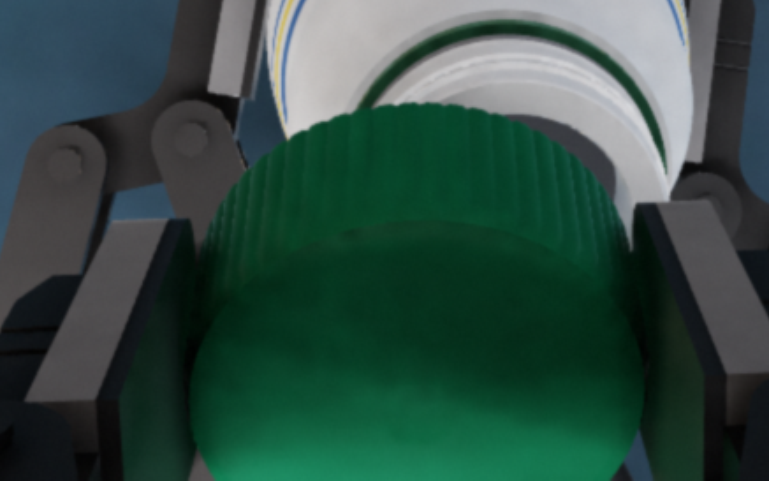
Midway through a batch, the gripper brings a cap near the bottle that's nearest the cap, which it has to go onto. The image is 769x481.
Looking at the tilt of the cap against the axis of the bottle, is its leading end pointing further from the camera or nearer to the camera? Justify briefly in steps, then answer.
If it were straight, the cap would be seen about 24° from end-on
It's seen about 39° from end-on
Its rear end leans 39 - 24 = 15° further from the camera, so its leading end points nearer to the camera
Answer: nearer

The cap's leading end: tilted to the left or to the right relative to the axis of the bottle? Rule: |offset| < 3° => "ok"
ok

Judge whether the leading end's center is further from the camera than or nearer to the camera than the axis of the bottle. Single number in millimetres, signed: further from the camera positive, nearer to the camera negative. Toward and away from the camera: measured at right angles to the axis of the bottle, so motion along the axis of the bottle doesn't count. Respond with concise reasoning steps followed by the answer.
Leading end at (416, 282), bottle at (512, 231)
Gap along the axis ≈ 15.6 mm
Pushed straight on, it lands at (414, 220)
Its miss has a component of 21.7 px nearer to the camera
Scale that way ≈ 8.81 px/mm
Offset = 21.7 / 8.81 = 2.5 mm
Answer: -2.5
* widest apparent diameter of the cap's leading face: 434 px
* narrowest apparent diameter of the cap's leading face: 342 px
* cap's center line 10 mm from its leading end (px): (418, 354)
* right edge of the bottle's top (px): (672, 212)
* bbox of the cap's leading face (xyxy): [197, 100, 631, 444]
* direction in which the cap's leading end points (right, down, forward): [-0.07, -0.45, 0.89]
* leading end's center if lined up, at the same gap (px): (523, 293)
